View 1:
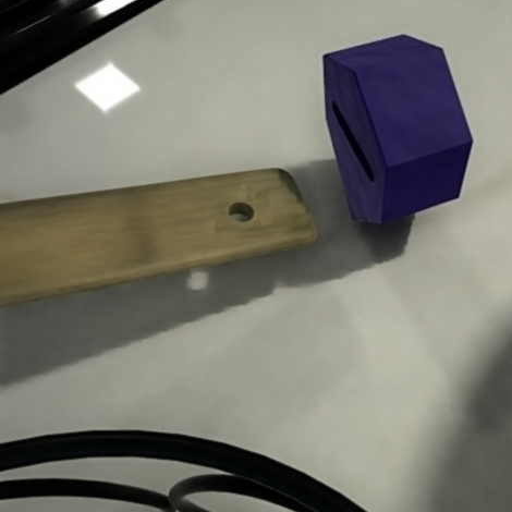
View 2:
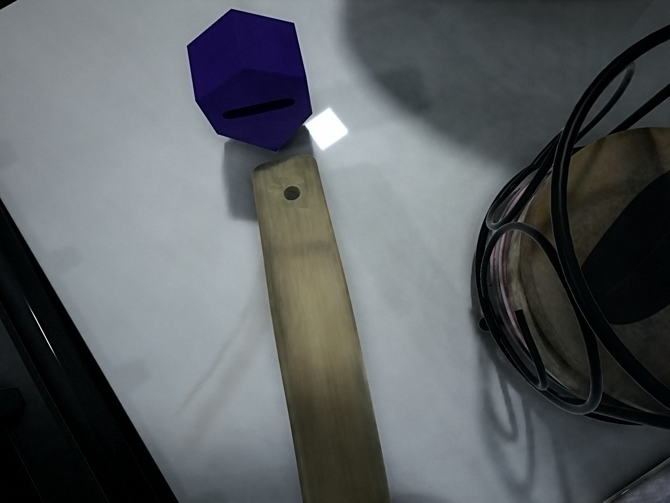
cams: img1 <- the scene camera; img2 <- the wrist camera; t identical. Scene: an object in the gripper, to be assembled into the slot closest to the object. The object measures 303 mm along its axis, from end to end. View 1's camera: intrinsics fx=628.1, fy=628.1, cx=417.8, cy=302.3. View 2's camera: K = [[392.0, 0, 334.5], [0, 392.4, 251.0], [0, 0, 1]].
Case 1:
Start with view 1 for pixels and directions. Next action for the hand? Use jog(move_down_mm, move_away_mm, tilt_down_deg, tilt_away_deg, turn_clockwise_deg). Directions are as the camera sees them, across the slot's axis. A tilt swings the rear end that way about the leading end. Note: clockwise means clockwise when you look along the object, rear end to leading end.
jog(-11.7, -9.0, 8, 13, 0)
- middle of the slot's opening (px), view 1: (352, 140)
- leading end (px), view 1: (301, 204)
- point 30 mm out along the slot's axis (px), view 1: (240, 174)
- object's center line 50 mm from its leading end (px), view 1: (101, 236)
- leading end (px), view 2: (283, 162)
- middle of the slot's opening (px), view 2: (258, 108)
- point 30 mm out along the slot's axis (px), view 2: (272, 182)
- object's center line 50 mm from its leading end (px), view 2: (304, 272)
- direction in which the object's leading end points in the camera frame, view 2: [-0.21, -0.86, 0.46]
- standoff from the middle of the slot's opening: 16.4 mm
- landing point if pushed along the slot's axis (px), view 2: (275, 126)
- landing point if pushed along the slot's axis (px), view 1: (357, 186)
